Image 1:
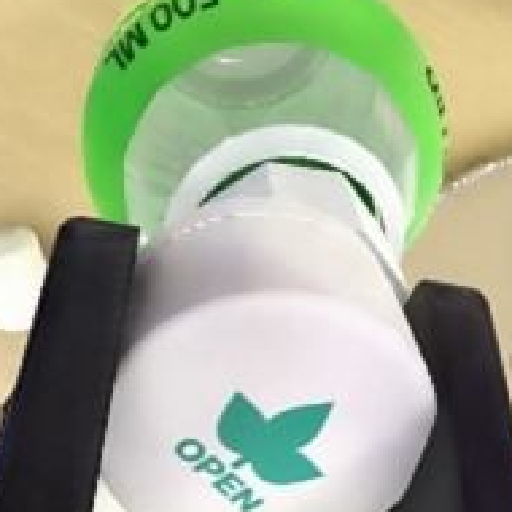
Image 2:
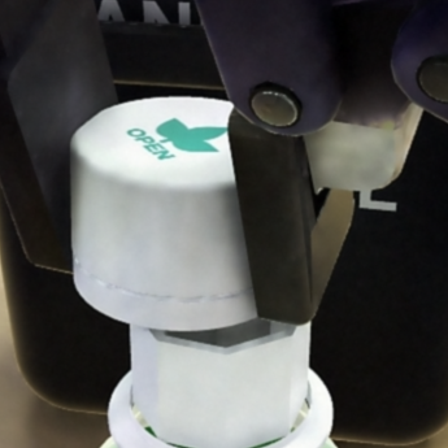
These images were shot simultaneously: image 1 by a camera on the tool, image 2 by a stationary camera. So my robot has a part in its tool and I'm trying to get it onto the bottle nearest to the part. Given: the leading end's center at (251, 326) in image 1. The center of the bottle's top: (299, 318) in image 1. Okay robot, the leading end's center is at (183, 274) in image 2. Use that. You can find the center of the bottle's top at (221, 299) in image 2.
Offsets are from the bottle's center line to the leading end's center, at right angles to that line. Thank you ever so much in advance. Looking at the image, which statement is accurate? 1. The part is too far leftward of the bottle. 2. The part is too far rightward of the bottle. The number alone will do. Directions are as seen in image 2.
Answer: 1
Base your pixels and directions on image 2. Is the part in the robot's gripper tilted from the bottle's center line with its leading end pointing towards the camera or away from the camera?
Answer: Towards
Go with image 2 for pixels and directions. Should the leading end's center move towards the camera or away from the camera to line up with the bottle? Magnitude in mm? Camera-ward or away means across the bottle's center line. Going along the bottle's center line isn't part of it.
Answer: 1.9 mm towards
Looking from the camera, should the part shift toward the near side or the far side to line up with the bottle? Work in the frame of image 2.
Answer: Near side
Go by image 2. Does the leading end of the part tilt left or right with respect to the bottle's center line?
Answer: Left
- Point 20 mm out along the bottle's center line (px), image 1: (321, 434)
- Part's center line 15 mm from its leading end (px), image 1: (262, 406)
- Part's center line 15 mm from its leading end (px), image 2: (184, 175)
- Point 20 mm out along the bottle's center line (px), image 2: (221, 170)
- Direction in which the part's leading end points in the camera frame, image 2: [-0.04, 0.91, 0.42]
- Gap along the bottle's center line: 2.9 mm
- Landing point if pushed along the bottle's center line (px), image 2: (183, 292)
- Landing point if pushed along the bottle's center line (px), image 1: (250, 312)
